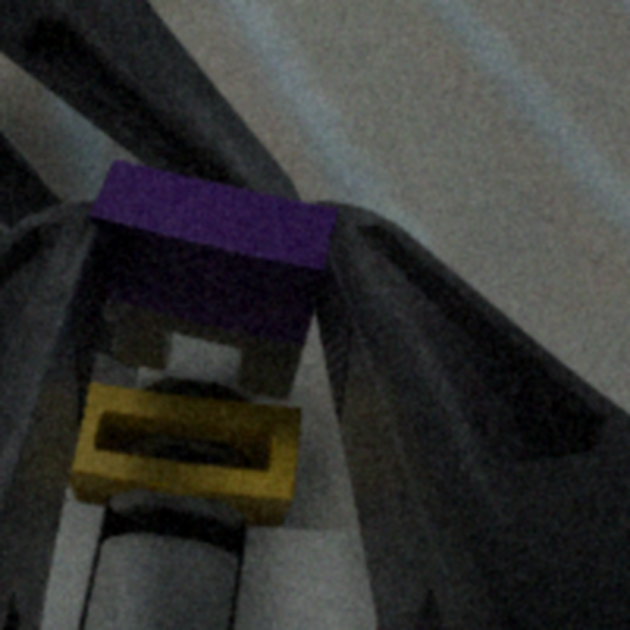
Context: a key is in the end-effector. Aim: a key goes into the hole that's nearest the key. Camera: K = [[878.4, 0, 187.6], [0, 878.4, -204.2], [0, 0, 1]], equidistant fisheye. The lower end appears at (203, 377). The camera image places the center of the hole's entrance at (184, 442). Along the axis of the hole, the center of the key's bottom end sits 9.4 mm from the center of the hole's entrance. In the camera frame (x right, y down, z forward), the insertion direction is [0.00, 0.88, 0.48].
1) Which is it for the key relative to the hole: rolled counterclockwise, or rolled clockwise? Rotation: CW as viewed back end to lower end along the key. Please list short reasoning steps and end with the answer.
Across its lower end, its midline runs from (125, 356) to (284, 395)
Matched to the hole, that would run from (122, 365) to (285, 385)
So it's rolled about 8° clockwise
=> Clockwise

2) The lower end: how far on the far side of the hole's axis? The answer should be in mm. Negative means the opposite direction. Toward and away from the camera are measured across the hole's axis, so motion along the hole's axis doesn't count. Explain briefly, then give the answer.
Lower end at (203, 377), hole at (184, 442)
Gap along the axis ≈ 9.4 mm
Pushed straight in, it lands at (202, 401)
Its miss has a component of 42.1 px away from the camera
Scale that way ≈ 6.06 px/mm
Offset = 42.1 / 6.06 = 6.9 mm
=> 6.9

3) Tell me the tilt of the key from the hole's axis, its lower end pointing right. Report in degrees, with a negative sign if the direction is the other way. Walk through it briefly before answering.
Lower end at (203, 377)
30 mm back along its center line: (210, 273)
If it were straight, that would be at (207, 274)
The difference has a component of 3.3 px right
At about 9.1 px/mm, that's 3.3 / 9.1 = 0.4 mm
Its back end leans asin(0.4 / 30) = 1° that way, so its lower end points left
=> -1

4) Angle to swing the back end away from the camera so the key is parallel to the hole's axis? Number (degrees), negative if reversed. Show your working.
If it were straight, the key would be seen about 23° from end-on
It's seen about 23° from end-on
Its back end leans 23 - 23 = 0°
=> 0

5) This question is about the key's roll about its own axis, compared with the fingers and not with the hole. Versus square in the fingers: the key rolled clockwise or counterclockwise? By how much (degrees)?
Clockwise, 15°

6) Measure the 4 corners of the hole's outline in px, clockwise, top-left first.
(102, 411), (274, 432), (270, 471), (93, 449)

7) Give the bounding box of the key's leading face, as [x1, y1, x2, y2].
[121, 348, 286, 403]

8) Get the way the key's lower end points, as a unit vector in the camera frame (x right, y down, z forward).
[-0.01, 0.88, 0.48]

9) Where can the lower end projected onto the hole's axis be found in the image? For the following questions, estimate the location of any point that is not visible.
(184, 421)

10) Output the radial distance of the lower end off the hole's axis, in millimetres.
7.4 mm
